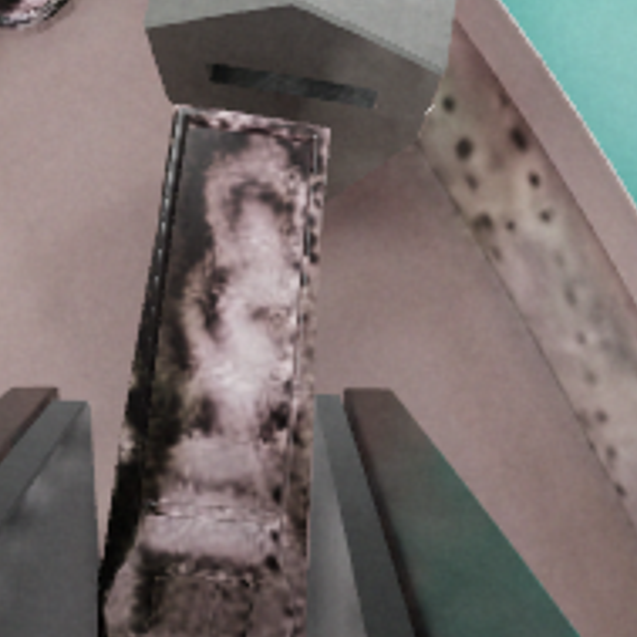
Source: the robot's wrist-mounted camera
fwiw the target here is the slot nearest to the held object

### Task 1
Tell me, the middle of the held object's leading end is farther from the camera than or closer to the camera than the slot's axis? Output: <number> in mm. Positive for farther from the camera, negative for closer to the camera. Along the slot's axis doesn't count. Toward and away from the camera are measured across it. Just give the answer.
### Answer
-0.6
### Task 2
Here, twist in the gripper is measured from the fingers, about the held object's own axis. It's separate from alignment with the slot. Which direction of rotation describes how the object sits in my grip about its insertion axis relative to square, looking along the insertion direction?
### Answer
Clockwise
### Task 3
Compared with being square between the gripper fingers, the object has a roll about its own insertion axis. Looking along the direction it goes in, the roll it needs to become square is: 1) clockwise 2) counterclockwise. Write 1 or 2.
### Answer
2
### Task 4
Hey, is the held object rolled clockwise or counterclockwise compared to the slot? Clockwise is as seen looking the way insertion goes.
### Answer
Clockwise
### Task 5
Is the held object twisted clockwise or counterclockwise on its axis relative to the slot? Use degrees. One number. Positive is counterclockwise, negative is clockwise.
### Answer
-12
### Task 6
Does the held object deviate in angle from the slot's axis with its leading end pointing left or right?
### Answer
Left
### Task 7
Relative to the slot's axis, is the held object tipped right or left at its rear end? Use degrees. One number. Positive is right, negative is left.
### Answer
5
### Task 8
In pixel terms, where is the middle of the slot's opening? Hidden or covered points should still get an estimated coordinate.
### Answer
(291, 85)
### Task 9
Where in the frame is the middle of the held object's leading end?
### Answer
(251, 119)
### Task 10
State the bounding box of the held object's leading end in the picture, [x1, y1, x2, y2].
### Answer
[172, 102, 331, 137]
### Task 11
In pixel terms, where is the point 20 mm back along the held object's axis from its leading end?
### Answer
(228, 326)
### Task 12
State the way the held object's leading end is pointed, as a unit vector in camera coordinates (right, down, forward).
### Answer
[0.10, -1.00, -0.01]
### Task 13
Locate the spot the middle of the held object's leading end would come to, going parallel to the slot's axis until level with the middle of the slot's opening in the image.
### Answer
(260, 76)
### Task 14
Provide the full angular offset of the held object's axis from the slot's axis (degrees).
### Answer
5
